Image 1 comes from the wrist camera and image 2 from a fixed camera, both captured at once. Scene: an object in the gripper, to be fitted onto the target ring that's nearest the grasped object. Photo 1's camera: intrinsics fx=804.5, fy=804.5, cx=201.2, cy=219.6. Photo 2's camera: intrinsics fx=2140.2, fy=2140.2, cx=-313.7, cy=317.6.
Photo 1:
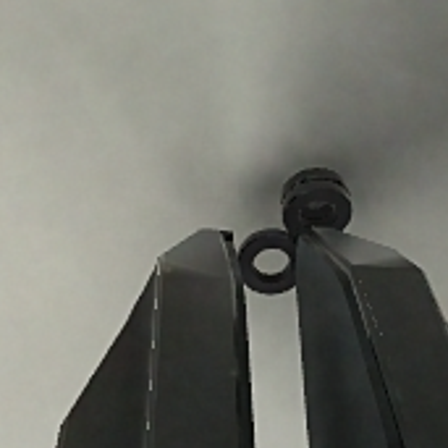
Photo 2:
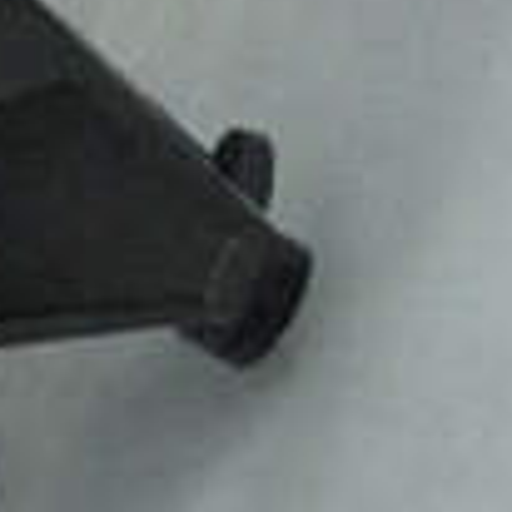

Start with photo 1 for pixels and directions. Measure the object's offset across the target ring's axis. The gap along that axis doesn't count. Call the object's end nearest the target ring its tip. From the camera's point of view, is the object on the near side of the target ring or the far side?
The far side.

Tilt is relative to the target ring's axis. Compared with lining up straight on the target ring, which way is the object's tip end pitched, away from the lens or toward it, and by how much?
Away from the lens, 14°

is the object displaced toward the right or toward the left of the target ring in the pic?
toward the left

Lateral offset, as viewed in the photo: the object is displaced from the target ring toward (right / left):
Left
